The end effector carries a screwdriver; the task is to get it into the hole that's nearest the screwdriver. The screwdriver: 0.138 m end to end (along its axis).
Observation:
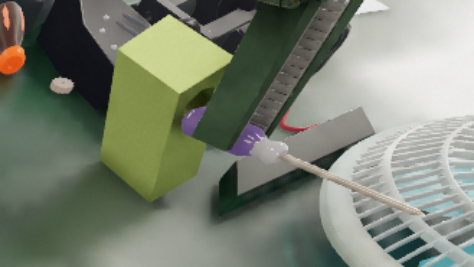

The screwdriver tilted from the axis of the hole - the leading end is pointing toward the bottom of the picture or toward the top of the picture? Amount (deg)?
down, 9°
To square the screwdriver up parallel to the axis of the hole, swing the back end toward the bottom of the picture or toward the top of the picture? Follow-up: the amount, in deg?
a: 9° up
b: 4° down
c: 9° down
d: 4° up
c
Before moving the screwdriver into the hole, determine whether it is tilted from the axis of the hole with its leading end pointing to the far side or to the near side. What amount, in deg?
far side, 5°
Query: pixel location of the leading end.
(189, 117)
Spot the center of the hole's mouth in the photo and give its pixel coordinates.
(198, 101)
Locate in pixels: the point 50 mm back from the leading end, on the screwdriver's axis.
(262, 148)
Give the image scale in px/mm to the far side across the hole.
0.8
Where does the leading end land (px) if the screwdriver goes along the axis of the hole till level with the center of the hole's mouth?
(186, 115)
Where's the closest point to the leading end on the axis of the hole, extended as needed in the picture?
(202, 104)
